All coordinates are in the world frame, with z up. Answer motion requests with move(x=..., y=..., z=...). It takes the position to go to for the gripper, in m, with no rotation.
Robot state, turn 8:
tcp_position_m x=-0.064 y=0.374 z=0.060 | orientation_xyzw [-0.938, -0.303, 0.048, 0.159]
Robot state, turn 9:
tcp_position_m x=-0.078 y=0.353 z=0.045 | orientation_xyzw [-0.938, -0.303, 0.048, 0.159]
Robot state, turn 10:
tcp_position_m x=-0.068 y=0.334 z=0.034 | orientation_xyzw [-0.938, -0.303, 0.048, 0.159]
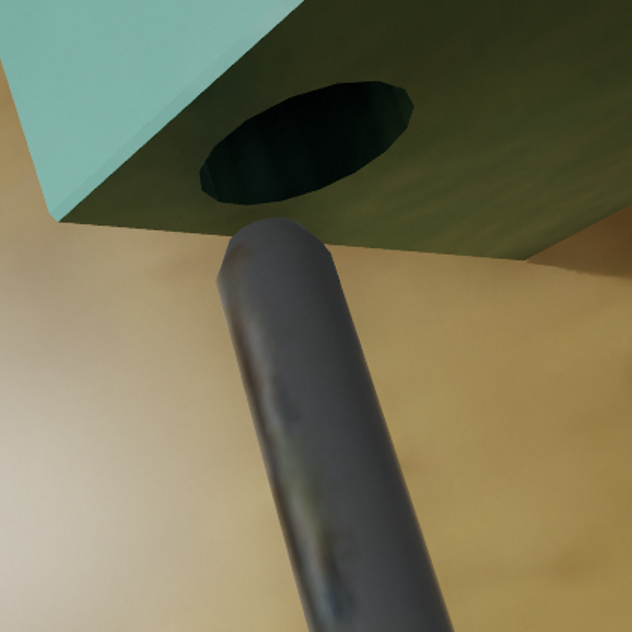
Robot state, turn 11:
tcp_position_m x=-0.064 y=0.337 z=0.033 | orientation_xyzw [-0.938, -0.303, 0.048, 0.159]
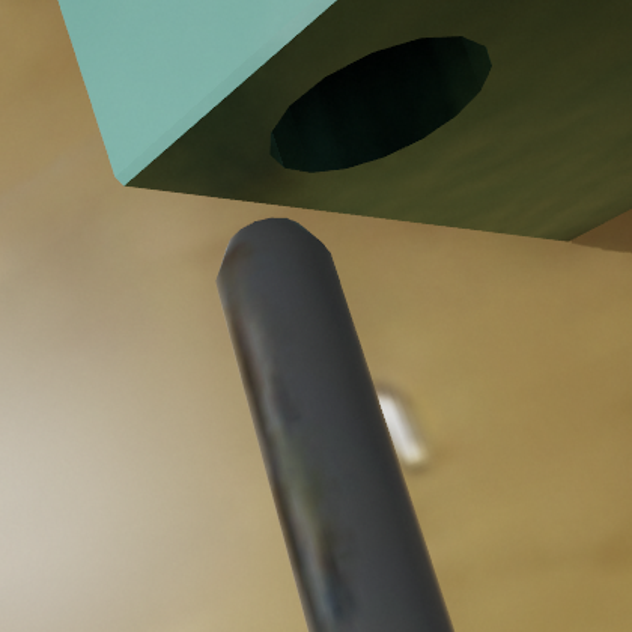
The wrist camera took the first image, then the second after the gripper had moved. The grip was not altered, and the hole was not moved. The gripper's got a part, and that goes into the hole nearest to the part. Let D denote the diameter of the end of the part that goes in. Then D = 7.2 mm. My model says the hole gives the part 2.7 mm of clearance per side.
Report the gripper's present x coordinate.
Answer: -0.064 m

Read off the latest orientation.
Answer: [-0.938, -0.303, 0.048, 0.159]
